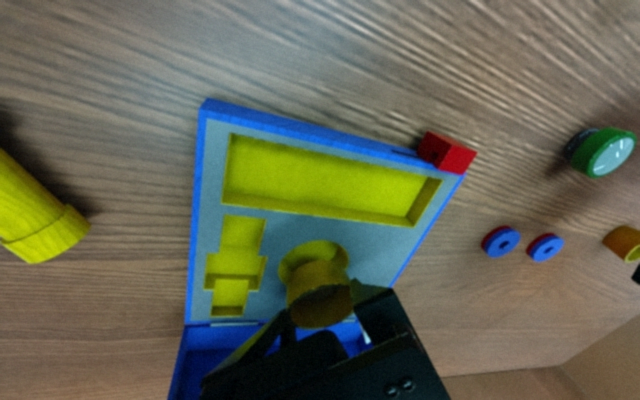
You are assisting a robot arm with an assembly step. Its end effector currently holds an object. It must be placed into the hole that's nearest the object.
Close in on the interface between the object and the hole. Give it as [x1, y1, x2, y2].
[250, 220, 390, 360]
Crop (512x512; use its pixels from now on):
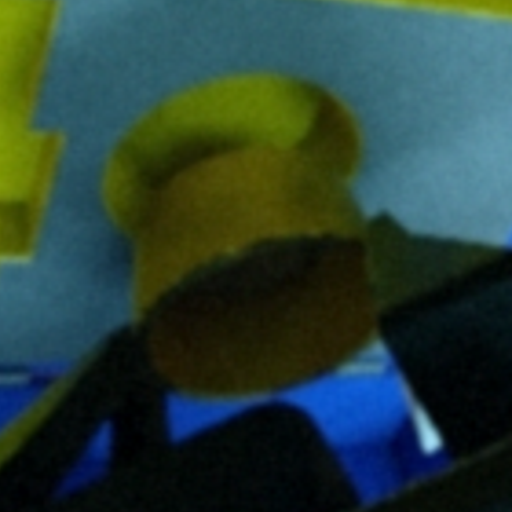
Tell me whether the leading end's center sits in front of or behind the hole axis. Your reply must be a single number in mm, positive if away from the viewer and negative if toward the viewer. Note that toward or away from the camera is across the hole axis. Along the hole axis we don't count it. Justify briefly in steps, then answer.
Leading end at [244, 221], hole at [236, 174]
Gap along the axis ≈ 3.1 mm
Pushed straight in, it lands at [241, 210]
Its miss has a component of 36.0 px away from the viewer
Scale that way ≈ 2.86 px/mm
Offset = 36.0 / 2.86 = 12.6 mm
Answer: 12.6
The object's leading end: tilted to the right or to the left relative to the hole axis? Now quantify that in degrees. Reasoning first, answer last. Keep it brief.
Leading end at [244, 221]
20 mm back along its center line: [264, 298]
If it were straight, that would be at [263, 297]
The difference has a component of 0.8 px to the right
At about 4.75 px/mm, that's 0.8 / 4.75 = 0.2 mm
Its tail end leans asin(0.2 / 20) = 1° that way, so its leading end points to the left
Answer: Left, 1 degree
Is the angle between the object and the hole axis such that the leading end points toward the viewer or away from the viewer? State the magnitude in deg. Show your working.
If it were straight, the object would be seen about 53° from end-on
It's seen about 54° from end-on
Its tail end leans 54 - 53 = 1° away from the viewer, so its leading end points toward the viewer
Answer: Toward, 1 degree
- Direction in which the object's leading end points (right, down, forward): [-0.22, -0.56, 0.80]
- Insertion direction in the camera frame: [-0.21, -0.55, 0.81]
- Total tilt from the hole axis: 1 degree
